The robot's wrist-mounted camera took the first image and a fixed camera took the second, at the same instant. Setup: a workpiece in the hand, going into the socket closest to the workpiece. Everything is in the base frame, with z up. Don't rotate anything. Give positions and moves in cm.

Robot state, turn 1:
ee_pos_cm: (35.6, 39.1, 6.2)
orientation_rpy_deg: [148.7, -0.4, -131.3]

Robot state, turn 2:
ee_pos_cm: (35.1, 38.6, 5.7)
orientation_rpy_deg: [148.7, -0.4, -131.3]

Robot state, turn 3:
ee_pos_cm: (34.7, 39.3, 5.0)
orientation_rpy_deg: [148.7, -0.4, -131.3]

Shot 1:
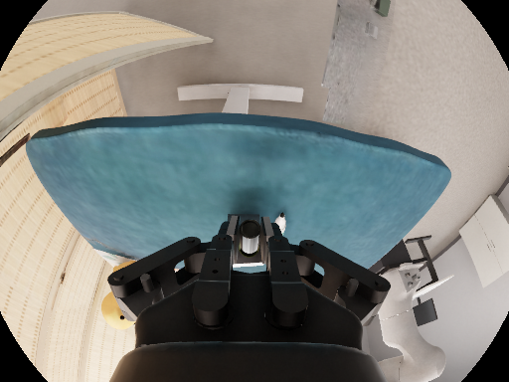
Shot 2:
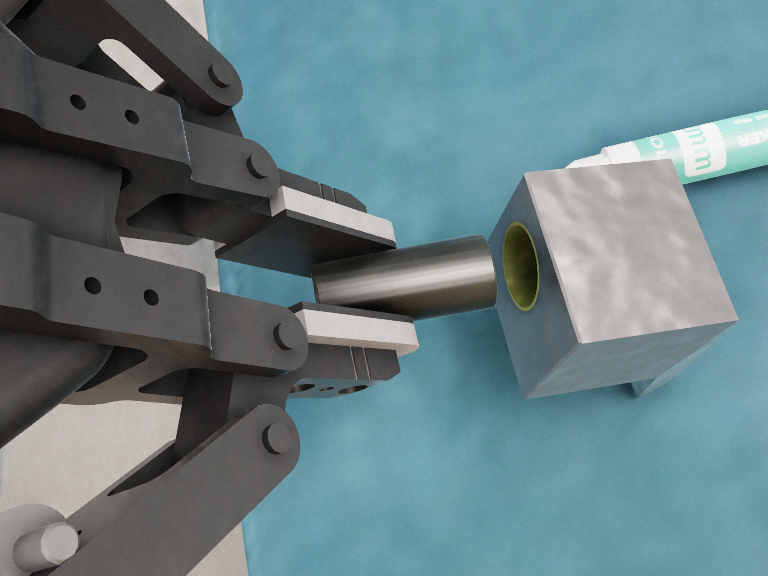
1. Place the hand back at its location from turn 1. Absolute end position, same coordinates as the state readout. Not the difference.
(35.6, 39.1, 6.2)
